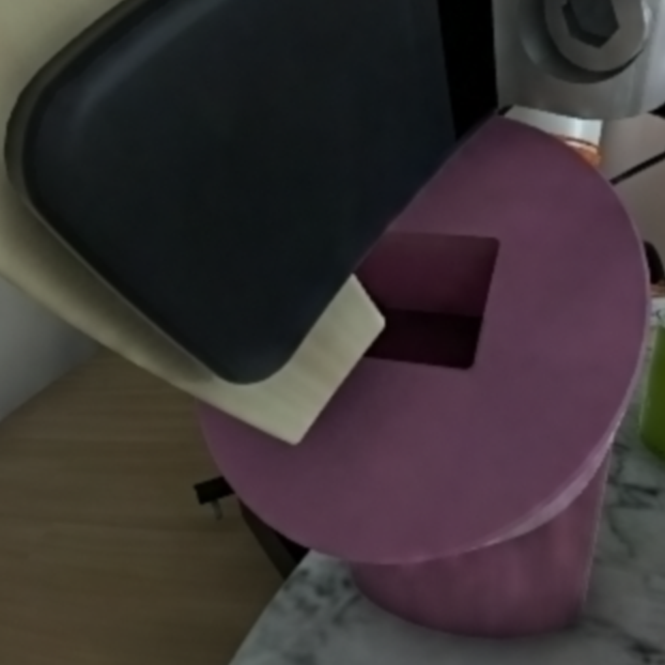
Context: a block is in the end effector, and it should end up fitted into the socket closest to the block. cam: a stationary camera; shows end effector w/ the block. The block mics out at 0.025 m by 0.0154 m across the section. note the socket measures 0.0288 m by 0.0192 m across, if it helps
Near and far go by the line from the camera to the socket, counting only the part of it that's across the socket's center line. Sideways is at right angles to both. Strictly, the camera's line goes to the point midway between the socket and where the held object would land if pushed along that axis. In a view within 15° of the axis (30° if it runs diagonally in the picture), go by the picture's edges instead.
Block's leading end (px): (271, 326)
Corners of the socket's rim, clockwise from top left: (322, 230), (501, 238), (472, 370), (282, 347)

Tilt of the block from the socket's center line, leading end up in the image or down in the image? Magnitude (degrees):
4° down

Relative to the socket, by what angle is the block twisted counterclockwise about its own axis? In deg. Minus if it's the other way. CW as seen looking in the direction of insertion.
-25

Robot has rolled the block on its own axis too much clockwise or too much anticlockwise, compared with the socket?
clockwise
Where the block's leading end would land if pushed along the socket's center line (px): (328, 366)
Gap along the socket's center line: 14.3 mm
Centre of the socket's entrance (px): (386, 291)
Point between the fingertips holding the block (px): (57, 234)
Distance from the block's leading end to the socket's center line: 12.9 mm
